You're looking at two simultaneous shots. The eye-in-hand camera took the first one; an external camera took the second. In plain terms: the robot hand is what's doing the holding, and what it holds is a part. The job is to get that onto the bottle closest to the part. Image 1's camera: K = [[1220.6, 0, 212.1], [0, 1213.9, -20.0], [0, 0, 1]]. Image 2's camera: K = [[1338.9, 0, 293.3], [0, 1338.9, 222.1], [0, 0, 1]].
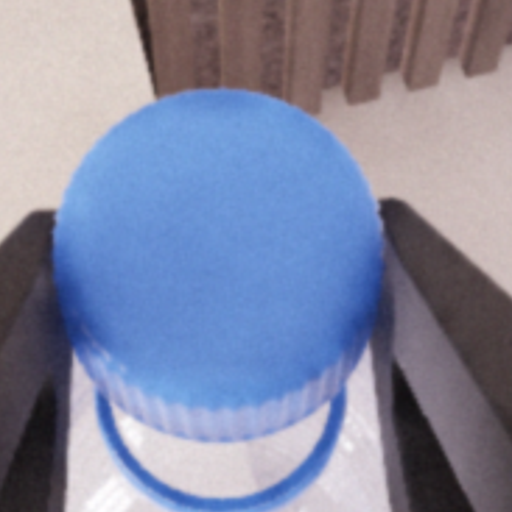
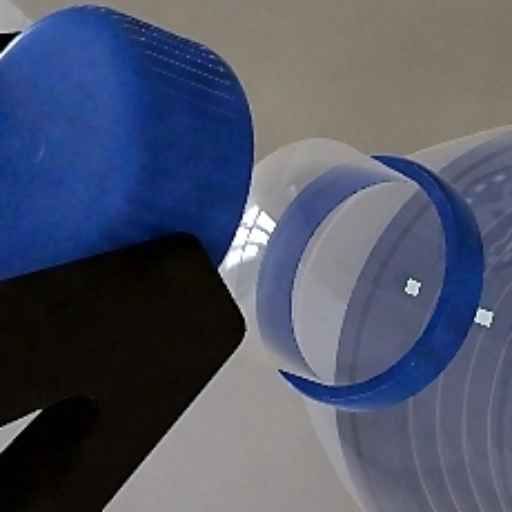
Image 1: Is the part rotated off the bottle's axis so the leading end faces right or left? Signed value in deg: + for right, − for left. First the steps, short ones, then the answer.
Leading end at (219, 279)
10 mm back along its center line: (218, 245)
If it were straight, that would be at (218, 237)
The difference has a component of 0.2 px left
At about 11.52 px/mm, that's 0.2 / 11.52 = 0.0 mm
Its tail end leans asin(0.0 / 10) = 0° that way
=> 0

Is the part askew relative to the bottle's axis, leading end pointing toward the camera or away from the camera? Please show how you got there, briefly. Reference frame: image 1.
If it were straight, the part would be seen about 21° from end-on
It's seen about 17° from end-on
Its tail end leans 21 - 17 = 4° toward the camera, so its leading end points away from the camera
=> Away

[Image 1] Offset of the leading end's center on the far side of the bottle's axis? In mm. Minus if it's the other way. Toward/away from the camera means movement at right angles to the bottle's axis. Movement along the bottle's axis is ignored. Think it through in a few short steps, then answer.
Image 1: leading end at (219, 279), bottle at (219, 352)
Image 2: leading end at (145, 187), bottle at (292, 249)
Let g be the gap along the axis, d the offset away from image 1's camera, and s the offset to the right in image 1
s ≈ 0.1 mm
In image 1 it looks 6.6 mm out along the axis: 0.3 g + 0.95 d = 6.6
In image 2 it looks 15.5 mm out along the axis: 0.69 g - 0.33 d - 0.65 s = 15.5
Solving: g = 22.5 mm, d = -0.2 mm
=> -0.2
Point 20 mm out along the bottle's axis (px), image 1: (218, 287)
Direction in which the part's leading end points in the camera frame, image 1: [0.01, 0.51, 0.86]
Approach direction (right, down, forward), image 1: [0.01, 0.57, 0.82]
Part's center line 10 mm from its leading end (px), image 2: (62, 159)
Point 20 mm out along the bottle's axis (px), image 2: (164, 193)
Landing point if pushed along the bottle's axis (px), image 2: (292, 251)
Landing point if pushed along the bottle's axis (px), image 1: (221, 353)

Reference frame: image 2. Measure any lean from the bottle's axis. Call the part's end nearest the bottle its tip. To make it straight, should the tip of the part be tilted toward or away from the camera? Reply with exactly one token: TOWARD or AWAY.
AWAY

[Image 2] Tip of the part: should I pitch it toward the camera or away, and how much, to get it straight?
Away, 2°

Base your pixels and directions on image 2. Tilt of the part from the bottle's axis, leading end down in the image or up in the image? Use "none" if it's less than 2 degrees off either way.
Up

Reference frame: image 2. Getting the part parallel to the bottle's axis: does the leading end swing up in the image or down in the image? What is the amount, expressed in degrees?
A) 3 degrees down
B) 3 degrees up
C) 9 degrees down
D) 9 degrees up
A
